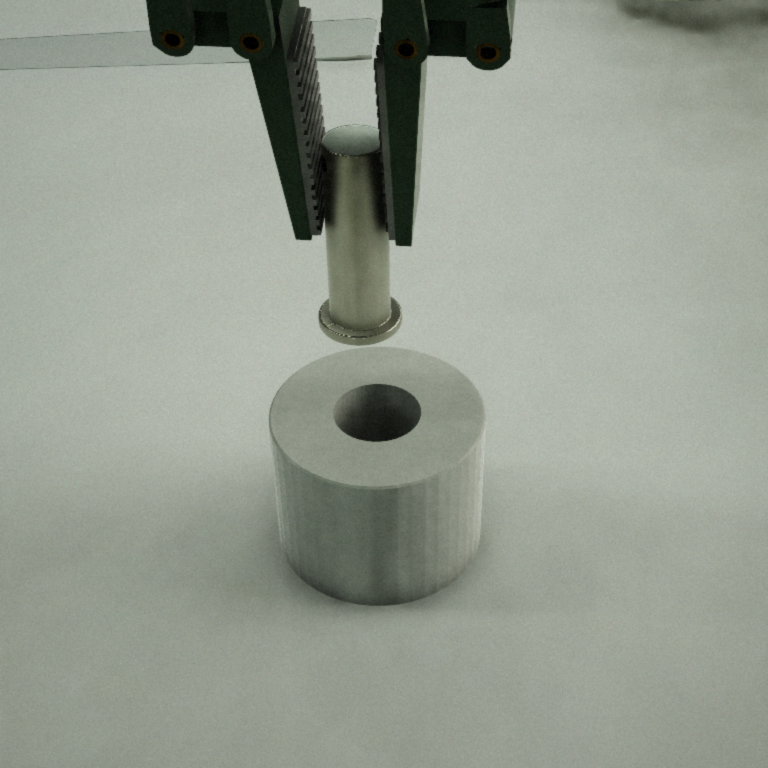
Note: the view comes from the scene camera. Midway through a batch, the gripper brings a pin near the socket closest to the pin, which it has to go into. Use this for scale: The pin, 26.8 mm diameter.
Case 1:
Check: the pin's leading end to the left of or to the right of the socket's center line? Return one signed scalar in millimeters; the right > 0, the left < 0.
-5
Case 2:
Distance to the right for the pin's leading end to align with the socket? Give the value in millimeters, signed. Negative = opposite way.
5
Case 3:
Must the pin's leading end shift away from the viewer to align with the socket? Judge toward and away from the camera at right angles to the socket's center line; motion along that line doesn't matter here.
No
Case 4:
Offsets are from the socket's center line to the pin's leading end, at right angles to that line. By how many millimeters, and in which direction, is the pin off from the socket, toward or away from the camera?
11 mm away from the camera
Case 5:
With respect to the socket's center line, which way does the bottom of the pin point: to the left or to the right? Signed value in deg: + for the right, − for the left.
0
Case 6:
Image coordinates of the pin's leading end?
[360, 321]
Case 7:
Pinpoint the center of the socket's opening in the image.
[377, 412]
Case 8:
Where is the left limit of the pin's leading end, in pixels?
[318, 322]
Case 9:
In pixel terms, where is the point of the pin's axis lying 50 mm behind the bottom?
[355, 185]
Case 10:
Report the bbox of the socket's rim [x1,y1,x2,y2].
[333, 384, 421, 441]
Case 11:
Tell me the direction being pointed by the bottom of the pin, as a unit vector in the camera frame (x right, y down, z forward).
[0.02, 0.77, 0.64]
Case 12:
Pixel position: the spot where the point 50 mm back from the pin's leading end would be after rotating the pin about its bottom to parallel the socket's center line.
[355, 185]
